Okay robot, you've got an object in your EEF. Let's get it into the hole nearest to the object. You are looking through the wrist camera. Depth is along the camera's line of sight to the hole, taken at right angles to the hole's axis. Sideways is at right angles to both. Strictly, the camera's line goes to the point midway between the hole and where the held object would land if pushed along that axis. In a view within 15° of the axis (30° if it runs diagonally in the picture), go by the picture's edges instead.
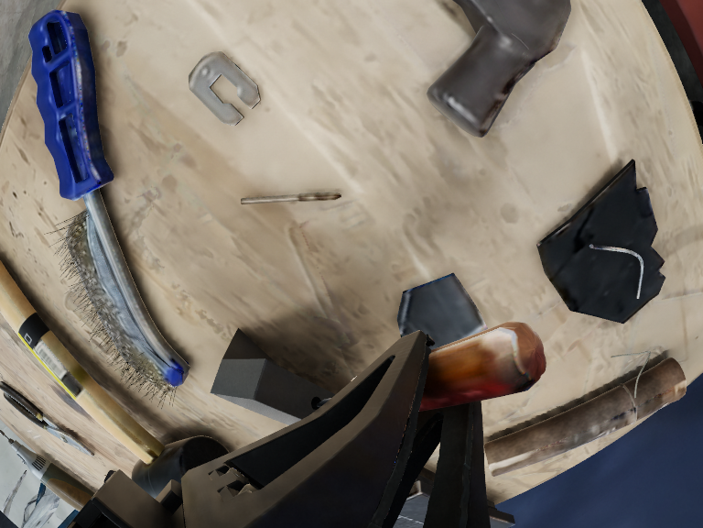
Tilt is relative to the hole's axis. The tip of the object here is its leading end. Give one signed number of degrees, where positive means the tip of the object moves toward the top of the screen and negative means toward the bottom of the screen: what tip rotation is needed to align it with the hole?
6
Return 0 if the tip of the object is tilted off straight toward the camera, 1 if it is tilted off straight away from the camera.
1
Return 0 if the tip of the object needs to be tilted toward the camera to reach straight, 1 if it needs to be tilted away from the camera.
0
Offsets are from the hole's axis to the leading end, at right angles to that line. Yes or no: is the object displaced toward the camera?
Yes
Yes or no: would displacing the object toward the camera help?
No
